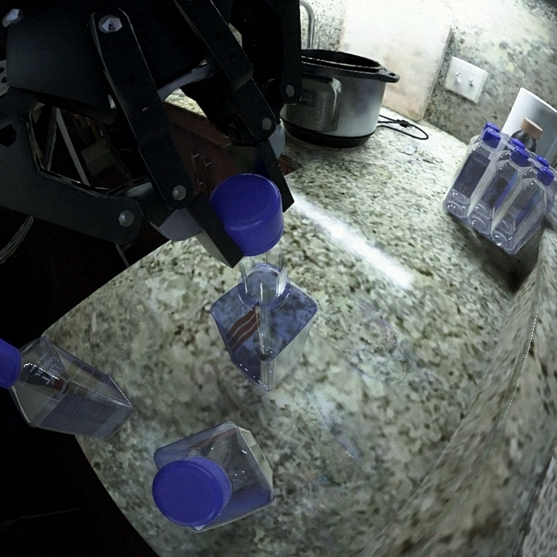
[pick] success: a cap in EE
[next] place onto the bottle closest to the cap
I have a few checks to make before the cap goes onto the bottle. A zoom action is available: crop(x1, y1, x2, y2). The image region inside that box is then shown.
crop(160, 190, 330, 360)
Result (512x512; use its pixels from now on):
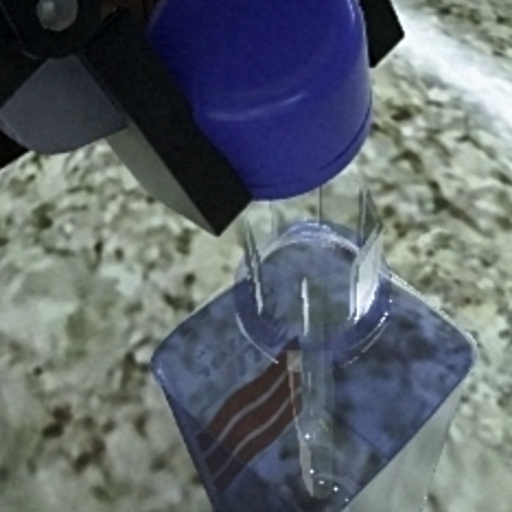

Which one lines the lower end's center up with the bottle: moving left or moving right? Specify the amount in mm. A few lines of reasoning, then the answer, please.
Lower end at (271, 111), bottle at (311, 220)
Gap along the axis ≈ 26.0 mm
Pushed straight on, it lands at (278, 212)
Its miss has a component of 32.3 px left
Scale that way ≈ 5.55 px/mm
Offset = 32.3 / 5.55 = 5.8 mm
=> right, 5.8 mm

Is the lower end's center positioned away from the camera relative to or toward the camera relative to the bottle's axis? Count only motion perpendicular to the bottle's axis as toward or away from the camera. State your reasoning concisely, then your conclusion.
Lower end at (271, 111), bottle at (311, 220)
Gap along the axis ≈ 26.0 mm
Pushed straight on, it lands at (278, 212)
Its miss has a component of 10.1 px away from the camera
Scale that way ≈ 4.42 px/mm
Offset = 10.1 / 4.42 = 2.3 mm
=> away

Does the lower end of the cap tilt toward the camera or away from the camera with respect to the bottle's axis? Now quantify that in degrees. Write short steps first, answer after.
If it were straight, the cap would be seen about 45° from end-on
It's seen about 34° from end-on
Its top leans 45 - 34 = 11° toward the camera, so its lower end points away from the camera
=> away, 11°

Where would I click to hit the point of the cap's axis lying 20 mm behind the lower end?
(250, 32)

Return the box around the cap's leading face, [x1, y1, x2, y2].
[174, 32, 372, 200]

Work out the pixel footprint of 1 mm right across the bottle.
5.6

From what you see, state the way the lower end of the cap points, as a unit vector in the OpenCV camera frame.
[0.06, 0.38, 0.92]

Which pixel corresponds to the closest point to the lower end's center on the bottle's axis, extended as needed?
(309, 119)
